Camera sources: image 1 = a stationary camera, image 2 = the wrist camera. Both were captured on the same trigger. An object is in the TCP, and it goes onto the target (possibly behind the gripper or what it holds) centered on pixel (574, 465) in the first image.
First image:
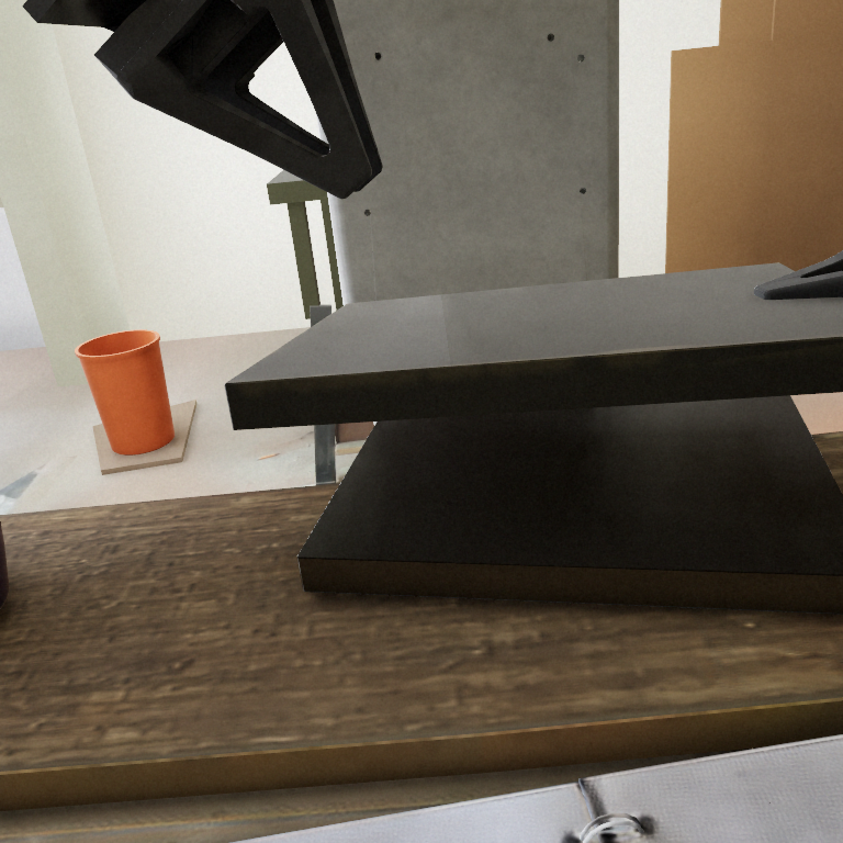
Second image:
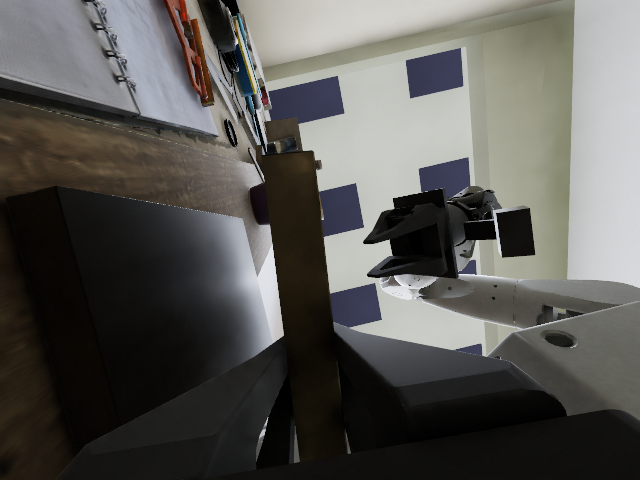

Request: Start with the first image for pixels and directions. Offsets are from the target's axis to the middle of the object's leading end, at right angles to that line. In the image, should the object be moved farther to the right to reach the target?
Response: Yes

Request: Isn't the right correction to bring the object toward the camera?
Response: Yes

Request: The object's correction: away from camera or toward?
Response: Toward the camera.

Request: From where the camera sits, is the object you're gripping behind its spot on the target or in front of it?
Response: Behind

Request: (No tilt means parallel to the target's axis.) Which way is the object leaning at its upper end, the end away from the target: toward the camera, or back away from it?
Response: Back away from it

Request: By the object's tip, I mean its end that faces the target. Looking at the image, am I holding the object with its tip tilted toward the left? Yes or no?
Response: No

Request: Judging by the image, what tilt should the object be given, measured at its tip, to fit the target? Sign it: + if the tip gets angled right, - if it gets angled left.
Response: -2°
